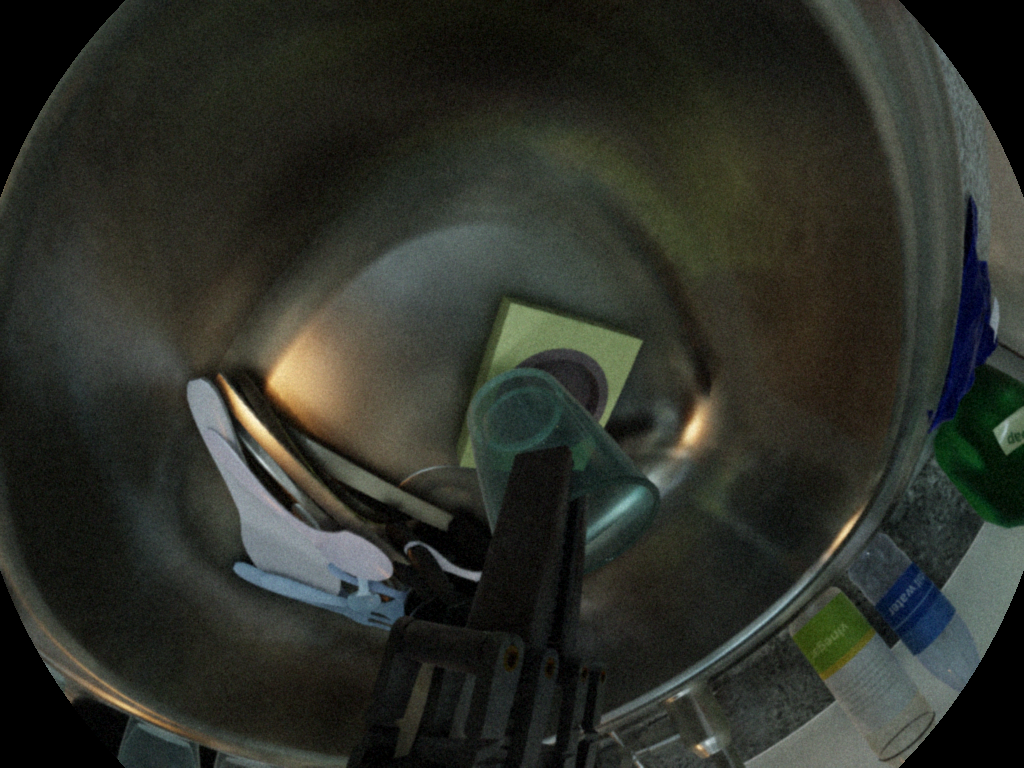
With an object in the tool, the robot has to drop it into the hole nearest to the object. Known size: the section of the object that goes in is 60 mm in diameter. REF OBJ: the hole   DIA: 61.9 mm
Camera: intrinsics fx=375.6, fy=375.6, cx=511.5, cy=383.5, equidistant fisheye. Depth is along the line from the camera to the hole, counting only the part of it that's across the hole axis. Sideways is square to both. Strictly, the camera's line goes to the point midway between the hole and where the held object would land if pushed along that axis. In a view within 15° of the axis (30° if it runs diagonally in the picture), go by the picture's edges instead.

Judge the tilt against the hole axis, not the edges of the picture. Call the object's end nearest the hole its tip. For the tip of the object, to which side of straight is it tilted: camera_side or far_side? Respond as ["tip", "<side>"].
["tip", "camera_side"]
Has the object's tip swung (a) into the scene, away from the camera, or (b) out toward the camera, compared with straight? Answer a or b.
b
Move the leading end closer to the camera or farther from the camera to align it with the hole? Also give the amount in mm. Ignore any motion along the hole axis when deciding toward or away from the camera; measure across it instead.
15.7 mm farther
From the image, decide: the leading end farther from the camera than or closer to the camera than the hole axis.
closer
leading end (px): (516, 409)
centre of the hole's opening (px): (553, 406)
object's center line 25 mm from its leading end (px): (530, 438)
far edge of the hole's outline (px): (571, 438)
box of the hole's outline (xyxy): [503, 358, 599, 447]
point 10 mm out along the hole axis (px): (559, 414)
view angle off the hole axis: 37 degrees
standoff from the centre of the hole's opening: 5.9 mm
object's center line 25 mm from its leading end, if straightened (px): (528, 434)
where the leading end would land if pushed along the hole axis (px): (513, 404)
